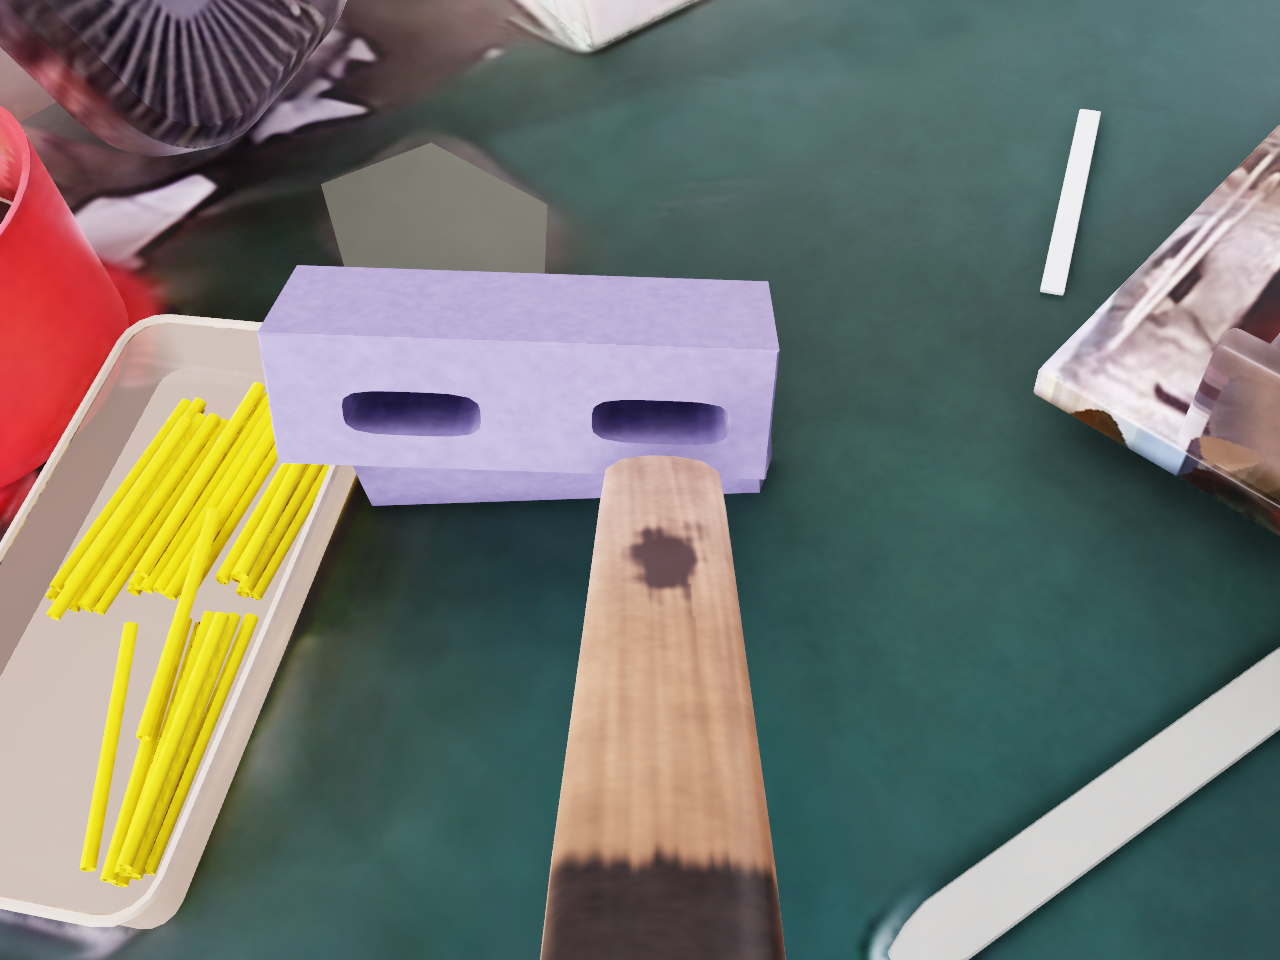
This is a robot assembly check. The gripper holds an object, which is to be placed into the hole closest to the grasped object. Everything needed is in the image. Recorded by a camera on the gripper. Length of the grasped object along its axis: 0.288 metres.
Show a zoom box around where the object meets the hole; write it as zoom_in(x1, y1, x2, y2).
zoom_in(450, 360, 860, 770)
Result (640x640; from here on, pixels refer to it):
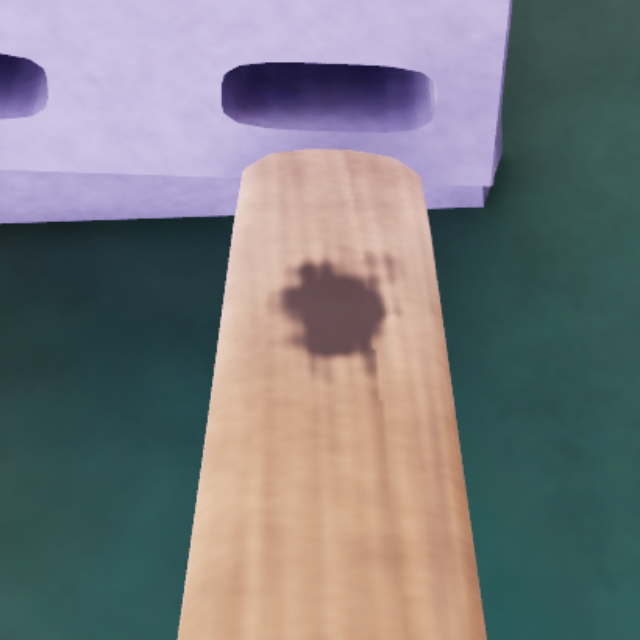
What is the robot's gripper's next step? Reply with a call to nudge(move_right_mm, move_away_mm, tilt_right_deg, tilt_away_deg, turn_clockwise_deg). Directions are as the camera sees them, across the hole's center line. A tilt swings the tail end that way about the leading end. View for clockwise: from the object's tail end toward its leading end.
nudge(-0.4, -4.2, 0, 5, 0)
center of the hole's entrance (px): [328, 97]
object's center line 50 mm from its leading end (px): [331, 384]
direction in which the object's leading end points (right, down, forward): [0.02, -0.48, 0.88]
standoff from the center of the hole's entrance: 6.9 mm
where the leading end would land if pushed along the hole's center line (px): [332, 125]
